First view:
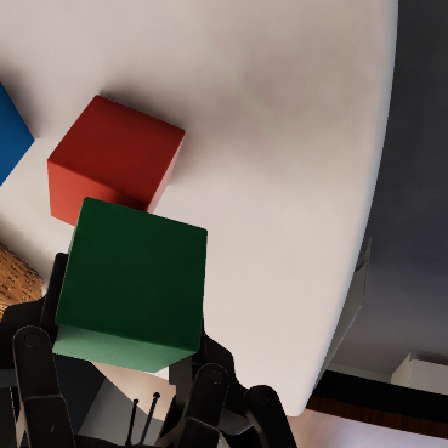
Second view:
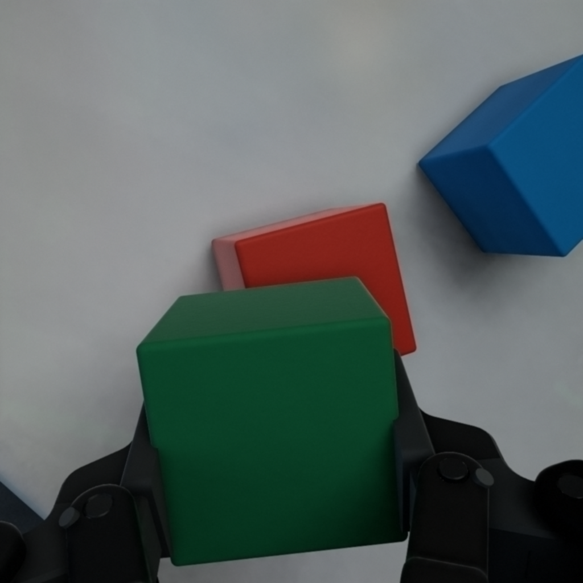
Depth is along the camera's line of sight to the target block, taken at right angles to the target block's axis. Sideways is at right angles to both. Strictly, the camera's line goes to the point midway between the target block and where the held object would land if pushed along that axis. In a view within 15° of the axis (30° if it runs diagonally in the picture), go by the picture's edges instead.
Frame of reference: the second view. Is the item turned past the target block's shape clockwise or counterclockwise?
clockwise

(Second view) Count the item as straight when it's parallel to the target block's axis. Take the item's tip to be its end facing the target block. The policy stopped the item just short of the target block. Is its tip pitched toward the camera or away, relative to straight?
Its tip is pitched away from the camera.

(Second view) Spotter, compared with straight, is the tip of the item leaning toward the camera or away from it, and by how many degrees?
Away from the camera, 10°

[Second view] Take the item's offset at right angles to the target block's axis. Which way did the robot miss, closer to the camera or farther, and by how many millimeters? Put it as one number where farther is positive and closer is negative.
-8.7 mm

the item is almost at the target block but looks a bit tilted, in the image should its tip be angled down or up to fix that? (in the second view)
its tip should be angled down.

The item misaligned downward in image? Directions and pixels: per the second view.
Yes

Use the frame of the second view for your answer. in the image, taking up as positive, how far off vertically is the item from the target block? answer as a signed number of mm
-25.6 mm

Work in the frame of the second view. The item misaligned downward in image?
Yes
